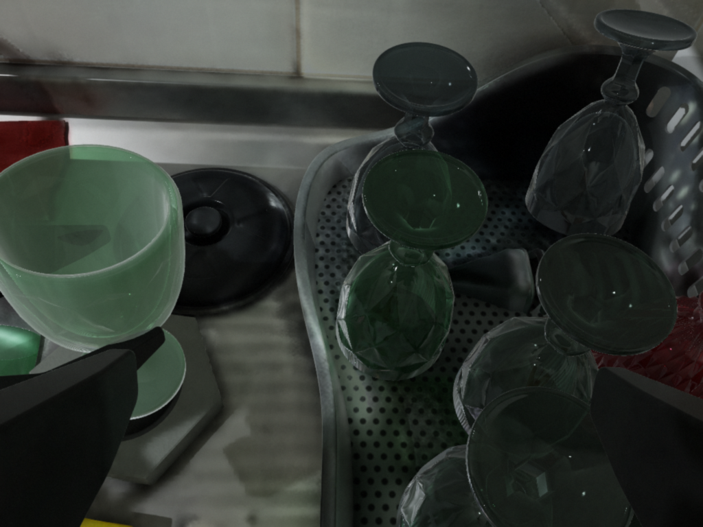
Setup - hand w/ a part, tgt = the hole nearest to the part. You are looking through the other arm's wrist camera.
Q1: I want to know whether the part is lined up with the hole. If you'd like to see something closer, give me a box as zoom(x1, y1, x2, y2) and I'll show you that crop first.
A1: zoom(0, 120, 400, 520)
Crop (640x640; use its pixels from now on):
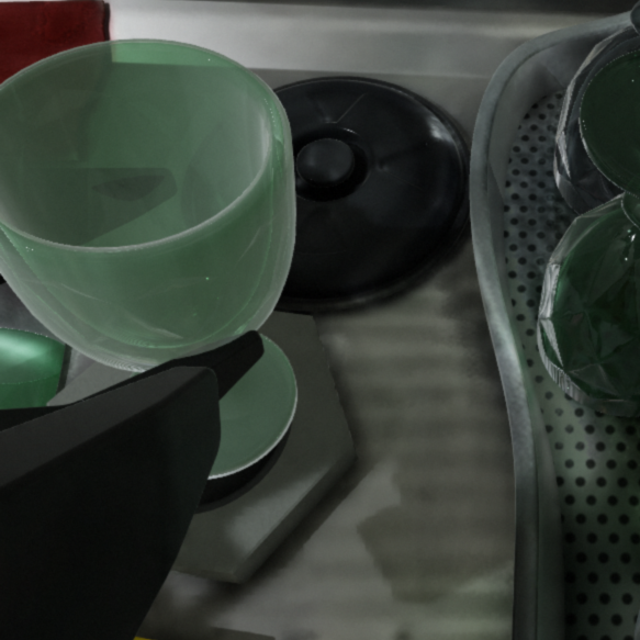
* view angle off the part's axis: 29°
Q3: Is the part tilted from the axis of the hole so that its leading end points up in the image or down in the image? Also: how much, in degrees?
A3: down, 4°
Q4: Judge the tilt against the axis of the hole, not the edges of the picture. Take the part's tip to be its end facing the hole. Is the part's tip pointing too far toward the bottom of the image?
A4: Yes
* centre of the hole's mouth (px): x=198, y=423
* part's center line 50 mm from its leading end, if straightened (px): x=175, y=346
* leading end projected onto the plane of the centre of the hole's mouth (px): x=221, y=414
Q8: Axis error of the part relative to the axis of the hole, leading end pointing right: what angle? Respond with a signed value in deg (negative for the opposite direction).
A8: -5
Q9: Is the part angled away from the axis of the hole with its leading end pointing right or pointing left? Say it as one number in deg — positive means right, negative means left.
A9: -5
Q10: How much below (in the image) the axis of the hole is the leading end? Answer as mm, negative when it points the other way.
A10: -3.9
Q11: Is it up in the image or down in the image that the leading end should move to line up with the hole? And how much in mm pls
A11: down, 3.9 mm
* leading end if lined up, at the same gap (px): x=189, y=410
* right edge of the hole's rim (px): x=284, y=425
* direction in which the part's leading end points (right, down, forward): [-0.15, 0.61, 0.78]
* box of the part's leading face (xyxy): [123, 331, 297, 479]
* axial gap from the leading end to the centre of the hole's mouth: 13.7 mm
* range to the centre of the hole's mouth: 40.3 cm
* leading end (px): x=212, y=401
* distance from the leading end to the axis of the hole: 9.1 mm
